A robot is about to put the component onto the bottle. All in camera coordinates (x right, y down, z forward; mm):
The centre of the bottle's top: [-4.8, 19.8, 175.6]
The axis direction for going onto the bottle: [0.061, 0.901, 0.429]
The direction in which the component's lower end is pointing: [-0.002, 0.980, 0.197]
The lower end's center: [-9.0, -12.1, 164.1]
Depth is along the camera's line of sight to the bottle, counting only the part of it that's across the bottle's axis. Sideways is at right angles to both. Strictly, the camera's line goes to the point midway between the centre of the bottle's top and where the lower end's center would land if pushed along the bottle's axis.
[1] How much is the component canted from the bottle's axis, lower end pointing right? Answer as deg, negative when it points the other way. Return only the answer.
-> -5

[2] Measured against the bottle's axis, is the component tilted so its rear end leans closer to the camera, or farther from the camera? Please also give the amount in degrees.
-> Farther, 14°

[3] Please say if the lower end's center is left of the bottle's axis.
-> Yes

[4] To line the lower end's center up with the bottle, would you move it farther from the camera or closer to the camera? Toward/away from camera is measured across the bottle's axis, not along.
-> Closer
